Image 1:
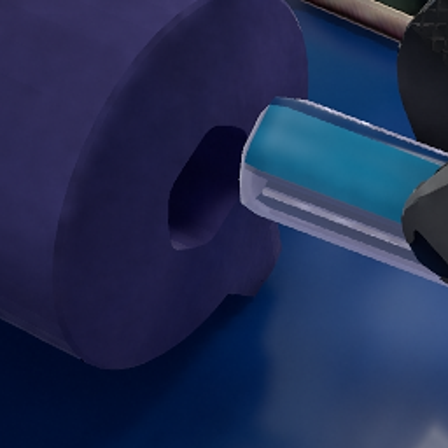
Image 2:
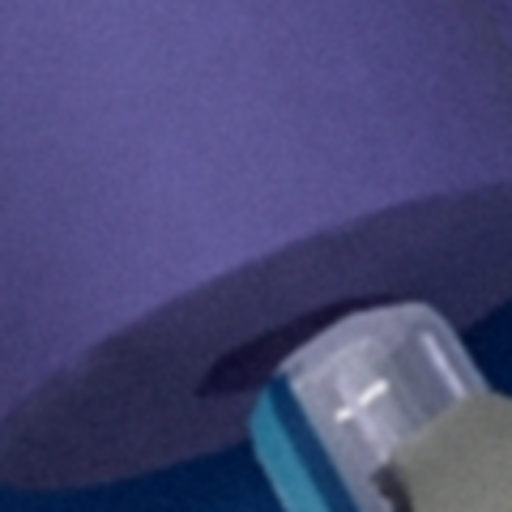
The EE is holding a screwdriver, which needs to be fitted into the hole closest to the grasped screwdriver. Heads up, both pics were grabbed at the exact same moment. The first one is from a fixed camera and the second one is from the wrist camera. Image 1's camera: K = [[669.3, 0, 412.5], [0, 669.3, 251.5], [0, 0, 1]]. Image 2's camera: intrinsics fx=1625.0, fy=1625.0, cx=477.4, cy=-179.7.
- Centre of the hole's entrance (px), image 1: [210, 188]
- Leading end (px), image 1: [255, 147]
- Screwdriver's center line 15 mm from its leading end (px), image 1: [333, 176]
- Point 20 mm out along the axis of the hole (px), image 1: [309, 233]
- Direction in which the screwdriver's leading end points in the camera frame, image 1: [-0.94, -0.35, 0.01]
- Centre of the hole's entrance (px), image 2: [300, 345]
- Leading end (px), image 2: [329, 346]
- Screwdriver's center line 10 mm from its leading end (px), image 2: [378, 429]
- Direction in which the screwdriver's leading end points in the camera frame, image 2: [-0.54, -0.70, 0.46]
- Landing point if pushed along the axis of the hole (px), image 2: [316, 314]
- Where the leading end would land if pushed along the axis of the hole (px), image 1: [237, 139]
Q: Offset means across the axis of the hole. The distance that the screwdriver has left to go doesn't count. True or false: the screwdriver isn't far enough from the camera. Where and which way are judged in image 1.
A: False
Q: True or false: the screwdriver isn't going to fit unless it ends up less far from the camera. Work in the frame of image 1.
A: True
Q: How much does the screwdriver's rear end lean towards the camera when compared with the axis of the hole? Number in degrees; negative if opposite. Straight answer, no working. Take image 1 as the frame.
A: -8
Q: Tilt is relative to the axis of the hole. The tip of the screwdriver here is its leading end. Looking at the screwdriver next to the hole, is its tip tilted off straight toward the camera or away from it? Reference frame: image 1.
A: Its tip is tilted off toward the camera.
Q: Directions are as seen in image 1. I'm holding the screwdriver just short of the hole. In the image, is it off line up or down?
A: up
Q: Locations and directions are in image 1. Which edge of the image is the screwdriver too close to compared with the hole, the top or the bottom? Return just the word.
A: top
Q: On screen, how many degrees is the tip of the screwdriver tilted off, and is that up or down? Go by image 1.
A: 3°, down
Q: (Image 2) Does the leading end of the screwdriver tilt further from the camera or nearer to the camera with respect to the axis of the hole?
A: Further
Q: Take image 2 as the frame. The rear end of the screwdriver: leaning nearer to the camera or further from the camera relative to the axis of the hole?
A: Nearer
